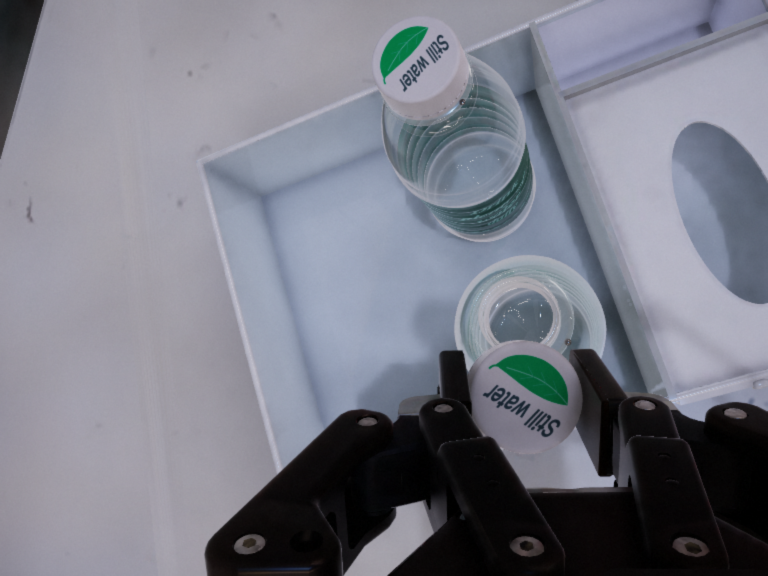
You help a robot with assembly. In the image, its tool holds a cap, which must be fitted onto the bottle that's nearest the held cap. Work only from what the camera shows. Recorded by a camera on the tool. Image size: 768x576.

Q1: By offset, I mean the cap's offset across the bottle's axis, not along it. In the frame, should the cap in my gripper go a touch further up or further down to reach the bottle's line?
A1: up

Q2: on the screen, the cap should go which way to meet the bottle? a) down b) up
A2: b

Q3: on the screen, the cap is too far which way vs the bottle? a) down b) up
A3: a

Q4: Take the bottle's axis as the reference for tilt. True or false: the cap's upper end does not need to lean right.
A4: true

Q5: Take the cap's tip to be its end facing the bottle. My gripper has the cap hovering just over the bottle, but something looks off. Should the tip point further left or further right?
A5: Further right.

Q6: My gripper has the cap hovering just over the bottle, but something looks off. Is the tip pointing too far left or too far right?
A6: Too far left.
